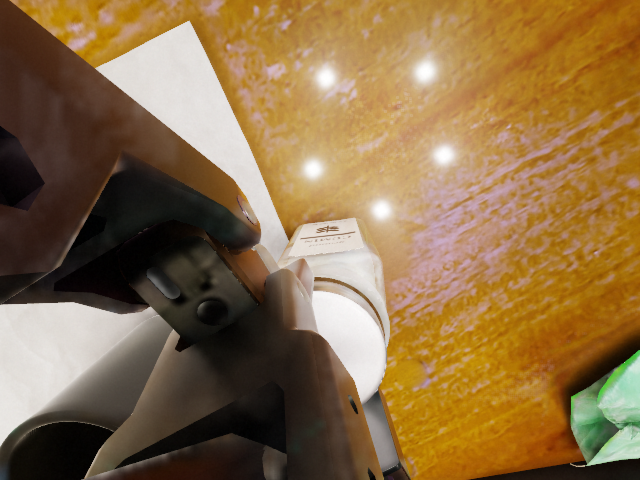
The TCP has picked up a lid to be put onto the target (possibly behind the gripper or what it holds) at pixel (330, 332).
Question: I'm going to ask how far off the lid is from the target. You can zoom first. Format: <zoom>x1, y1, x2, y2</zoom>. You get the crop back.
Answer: <zoom>210, 200, 450, 440</zoom>
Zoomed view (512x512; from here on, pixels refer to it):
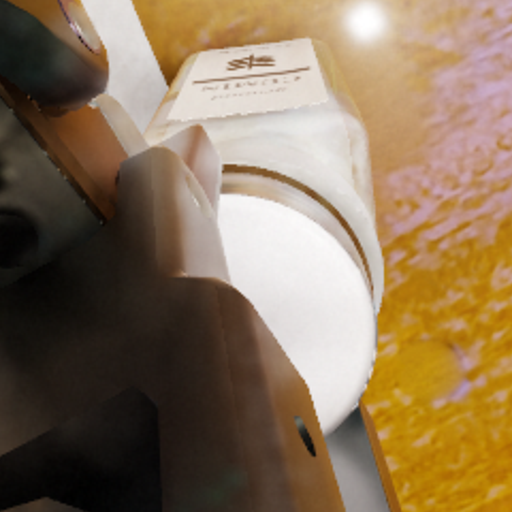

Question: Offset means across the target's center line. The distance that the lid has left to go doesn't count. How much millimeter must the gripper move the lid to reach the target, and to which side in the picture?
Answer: 3.8 mm to the right

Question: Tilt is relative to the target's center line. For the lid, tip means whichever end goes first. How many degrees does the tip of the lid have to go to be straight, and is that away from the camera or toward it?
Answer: 5°, toward the camera

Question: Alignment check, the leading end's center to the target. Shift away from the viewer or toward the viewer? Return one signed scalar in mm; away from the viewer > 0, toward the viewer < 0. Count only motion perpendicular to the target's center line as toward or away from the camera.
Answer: -1.9

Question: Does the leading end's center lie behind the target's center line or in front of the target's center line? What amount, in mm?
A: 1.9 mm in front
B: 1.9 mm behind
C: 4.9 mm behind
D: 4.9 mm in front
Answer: B

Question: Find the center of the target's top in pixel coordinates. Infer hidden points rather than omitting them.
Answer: (256, 282)

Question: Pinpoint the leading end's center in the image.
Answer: (231, 299)

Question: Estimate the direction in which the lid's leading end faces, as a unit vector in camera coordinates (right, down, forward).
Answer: [0.04, -0.15, 0.99]

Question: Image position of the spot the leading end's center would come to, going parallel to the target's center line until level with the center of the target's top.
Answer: (232, 291)

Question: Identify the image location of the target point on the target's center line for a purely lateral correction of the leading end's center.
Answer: (256, 290)
